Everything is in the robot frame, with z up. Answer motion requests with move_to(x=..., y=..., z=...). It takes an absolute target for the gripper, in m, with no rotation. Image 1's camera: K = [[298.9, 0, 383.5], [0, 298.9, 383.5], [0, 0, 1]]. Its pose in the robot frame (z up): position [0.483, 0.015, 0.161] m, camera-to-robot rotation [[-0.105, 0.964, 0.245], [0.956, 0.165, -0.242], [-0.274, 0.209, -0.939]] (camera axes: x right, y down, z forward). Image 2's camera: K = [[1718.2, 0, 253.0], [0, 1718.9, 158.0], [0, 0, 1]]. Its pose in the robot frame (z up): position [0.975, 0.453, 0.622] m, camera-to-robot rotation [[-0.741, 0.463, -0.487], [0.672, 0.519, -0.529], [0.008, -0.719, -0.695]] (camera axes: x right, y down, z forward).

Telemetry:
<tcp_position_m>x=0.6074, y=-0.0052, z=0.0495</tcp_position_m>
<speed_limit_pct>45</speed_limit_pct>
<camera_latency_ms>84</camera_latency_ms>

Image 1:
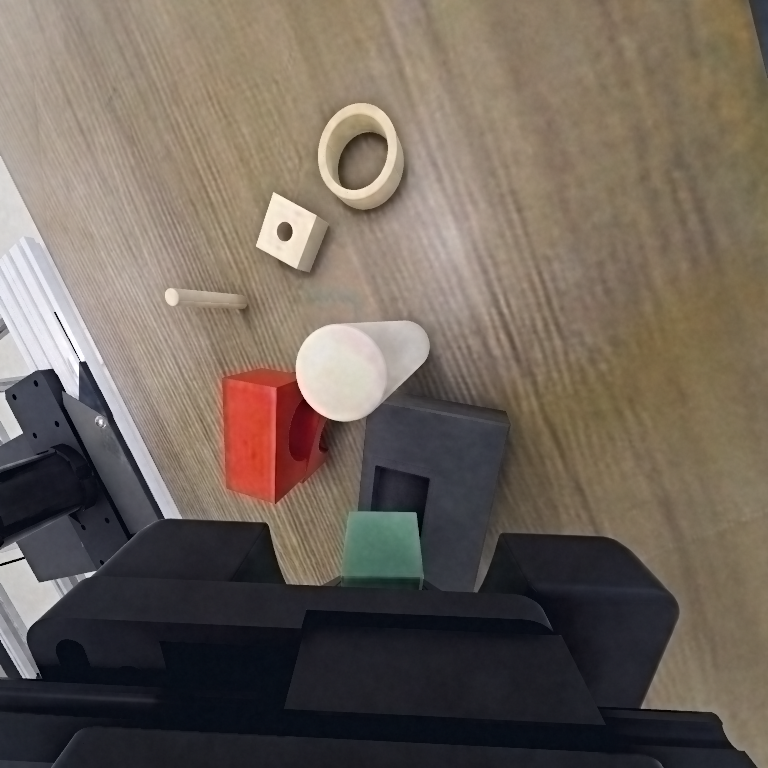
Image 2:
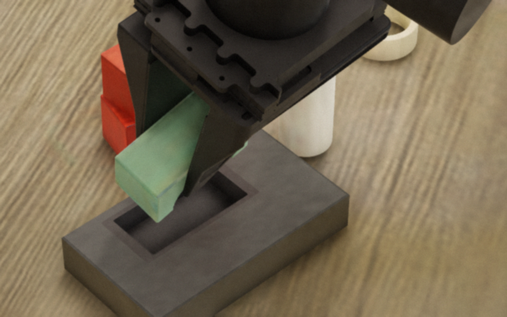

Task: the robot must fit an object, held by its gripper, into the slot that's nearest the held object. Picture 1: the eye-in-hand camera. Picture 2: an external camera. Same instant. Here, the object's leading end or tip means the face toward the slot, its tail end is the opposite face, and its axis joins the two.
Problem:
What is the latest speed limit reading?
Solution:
45%
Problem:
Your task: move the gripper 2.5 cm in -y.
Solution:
move_to(x=0.6074, y=-0.0302, z=0.0495)
